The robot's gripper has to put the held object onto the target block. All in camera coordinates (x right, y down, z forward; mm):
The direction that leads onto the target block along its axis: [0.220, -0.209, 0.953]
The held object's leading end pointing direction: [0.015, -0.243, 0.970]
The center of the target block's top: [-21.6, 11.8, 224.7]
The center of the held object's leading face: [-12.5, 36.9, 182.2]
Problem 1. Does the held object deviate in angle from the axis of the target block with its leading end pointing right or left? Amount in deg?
left, 12 degrees
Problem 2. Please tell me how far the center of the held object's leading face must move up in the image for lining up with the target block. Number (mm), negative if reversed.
15
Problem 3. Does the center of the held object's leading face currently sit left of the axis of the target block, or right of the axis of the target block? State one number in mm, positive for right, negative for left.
19
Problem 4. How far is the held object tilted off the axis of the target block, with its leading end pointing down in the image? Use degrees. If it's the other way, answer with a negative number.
-2
